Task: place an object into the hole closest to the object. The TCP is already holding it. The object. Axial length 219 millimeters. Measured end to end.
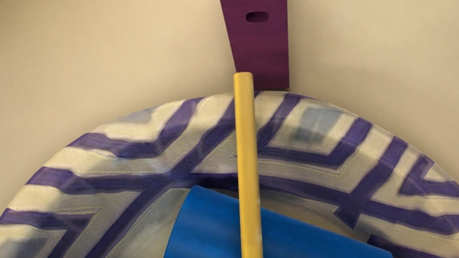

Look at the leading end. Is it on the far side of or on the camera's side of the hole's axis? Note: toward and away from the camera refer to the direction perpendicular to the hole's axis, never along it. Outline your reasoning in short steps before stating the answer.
Leading end at (243, 75), hole at (257, 17)
Gap along the axis ≈ 15.5 mm
Pushed straight in, it lands at (241, 21)
Its miss has a component of 4.1 px away from the camera
Scale that way ≈ 1.71 px/mm
Offset = 4.1 / 1.71 = 2.4 mm
Final answer: Far side

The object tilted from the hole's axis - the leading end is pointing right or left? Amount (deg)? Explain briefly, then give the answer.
Leading end at (243, 75)
30 mm back along its center line: (248, 188)
If it were straight, that would be at (246, 188)
The difference has a component of 2.4 px right
At about 4.06 px/mm, that's 2.4 / 4.06 = 0.6 mm
Its back end leans asin(0.6 / 30) = 1° that way, so its leading end points left
Final answer: Left, 1 degree
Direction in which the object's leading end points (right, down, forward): [-0.04, -0.94, 0.33]
